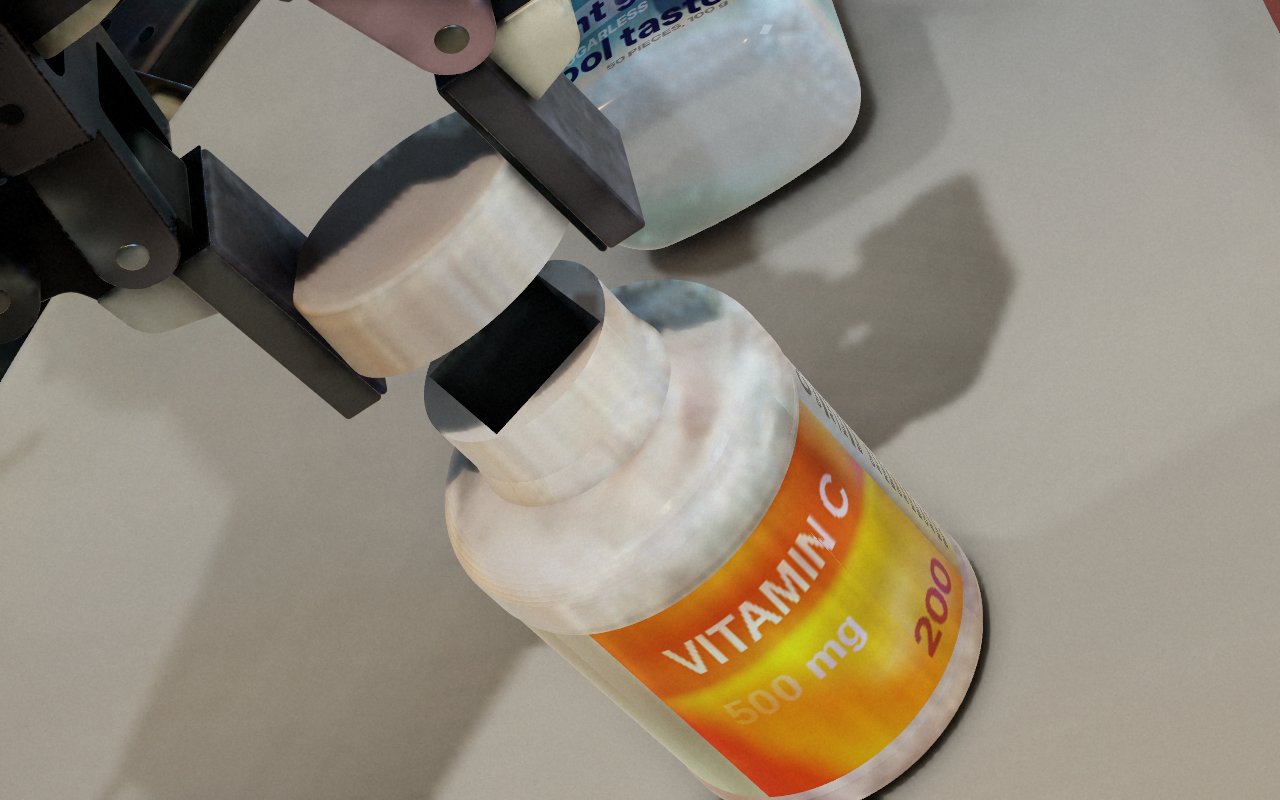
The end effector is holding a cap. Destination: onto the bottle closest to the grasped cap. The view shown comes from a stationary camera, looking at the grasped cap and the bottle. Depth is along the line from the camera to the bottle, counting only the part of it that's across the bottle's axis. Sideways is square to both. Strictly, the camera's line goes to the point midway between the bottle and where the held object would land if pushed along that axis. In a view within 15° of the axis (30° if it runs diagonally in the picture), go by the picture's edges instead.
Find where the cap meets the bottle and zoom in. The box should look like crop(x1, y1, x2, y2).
crop(140, 20, 650, 530)
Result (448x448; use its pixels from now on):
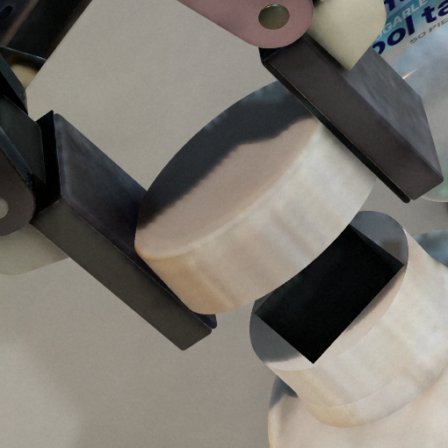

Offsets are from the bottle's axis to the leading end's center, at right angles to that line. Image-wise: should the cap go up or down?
Down

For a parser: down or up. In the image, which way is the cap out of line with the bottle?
up

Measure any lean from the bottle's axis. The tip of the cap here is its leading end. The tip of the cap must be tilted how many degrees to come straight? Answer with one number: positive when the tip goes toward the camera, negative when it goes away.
-11°

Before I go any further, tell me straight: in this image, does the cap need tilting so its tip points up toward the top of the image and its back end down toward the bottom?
Yes

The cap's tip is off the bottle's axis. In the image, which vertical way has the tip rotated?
Down
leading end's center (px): (280, 220)
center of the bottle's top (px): (327, 289)
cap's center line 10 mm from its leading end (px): (239, 175)
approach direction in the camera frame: [0.55, 0.56, 0.63]
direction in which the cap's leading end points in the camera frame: [0.58, 0.67, 0.46]
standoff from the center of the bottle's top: 15.3 mm
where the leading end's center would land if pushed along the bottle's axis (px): (336, 277)
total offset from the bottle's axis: 2.5 mm
